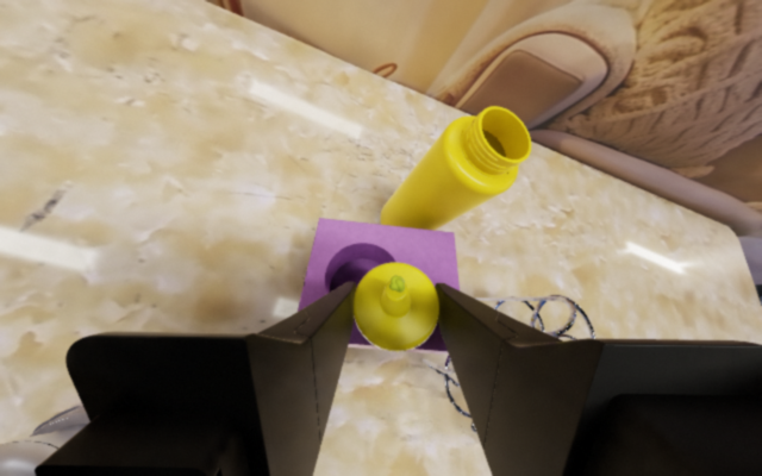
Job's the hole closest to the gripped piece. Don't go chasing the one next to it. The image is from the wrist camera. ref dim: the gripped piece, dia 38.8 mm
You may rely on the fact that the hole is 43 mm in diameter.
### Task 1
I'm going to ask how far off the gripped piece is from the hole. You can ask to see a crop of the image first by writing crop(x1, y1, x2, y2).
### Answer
crop(210, 140, 520, 450)
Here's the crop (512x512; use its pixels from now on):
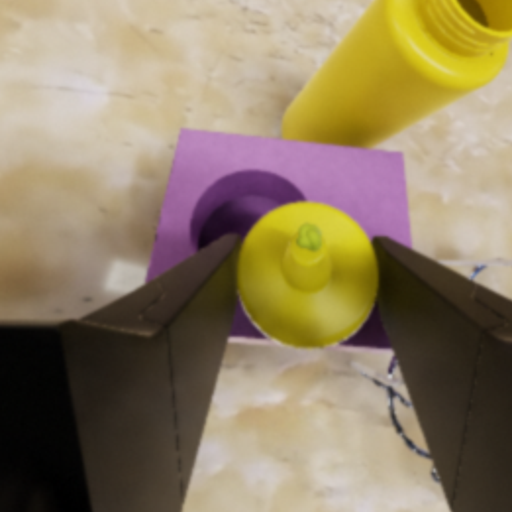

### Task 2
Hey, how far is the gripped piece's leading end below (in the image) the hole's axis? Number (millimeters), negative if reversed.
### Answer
19

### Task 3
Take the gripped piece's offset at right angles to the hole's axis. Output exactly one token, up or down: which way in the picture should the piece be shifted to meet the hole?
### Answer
up

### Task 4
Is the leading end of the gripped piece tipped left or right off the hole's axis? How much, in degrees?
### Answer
Right, 8°

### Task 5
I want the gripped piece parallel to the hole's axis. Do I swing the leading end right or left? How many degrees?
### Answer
Left, 8°

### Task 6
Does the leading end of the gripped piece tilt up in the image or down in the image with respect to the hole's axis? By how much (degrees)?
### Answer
Up, 1°

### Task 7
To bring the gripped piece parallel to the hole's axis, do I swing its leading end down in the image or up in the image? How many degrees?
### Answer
Down, 1°

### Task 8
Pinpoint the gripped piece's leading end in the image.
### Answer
(306, 277)

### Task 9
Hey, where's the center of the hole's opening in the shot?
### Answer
(253, 225)

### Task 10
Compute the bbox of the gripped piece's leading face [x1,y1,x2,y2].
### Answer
[242, 215, 372, 349]

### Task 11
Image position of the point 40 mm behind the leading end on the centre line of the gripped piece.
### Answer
(308, 242)

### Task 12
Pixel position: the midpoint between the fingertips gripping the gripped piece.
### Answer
(298, 253)

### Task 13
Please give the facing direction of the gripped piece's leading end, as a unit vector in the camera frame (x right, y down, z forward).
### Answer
[0.05, 0.45, 0.89]

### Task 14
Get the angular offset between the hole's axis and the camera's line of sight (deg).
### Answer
18°

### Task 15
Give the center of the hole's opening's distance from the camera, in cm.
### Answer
13.1 cm

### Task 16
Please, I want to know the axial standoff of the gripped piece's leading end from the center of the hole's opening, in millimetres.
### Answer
11 mm

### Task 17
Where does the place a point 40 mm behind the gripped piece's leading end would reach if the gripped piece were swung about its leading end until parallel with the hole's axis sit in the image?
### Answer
(336, 240)

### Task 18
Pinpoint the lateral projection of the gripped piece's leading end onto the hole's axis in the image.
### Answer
(254, 215)

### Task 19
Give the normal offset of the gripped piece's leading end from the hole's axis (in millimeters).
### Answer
25 mm
